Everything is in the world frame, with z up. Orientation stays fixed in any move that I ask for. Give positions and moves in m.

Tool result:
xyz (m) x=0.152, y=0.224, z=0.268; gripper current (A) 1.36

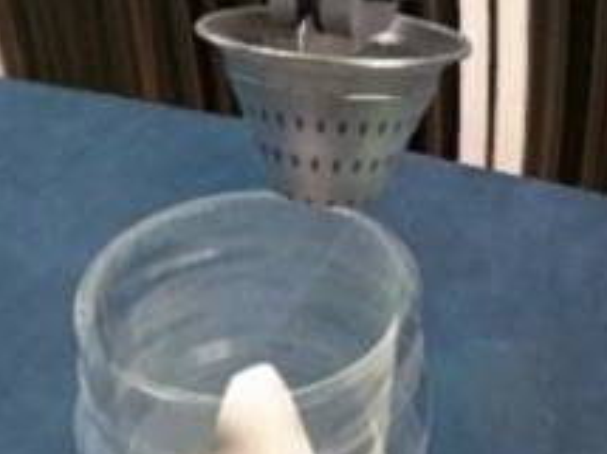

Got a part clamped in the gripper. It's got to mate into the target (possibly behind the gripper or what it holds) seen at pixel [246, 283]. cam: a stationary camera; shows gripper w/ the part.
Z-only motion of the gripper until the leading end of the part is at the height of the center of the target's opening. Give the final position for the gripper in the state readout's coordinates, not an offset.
x=0.152, y=0.224, z=0.265
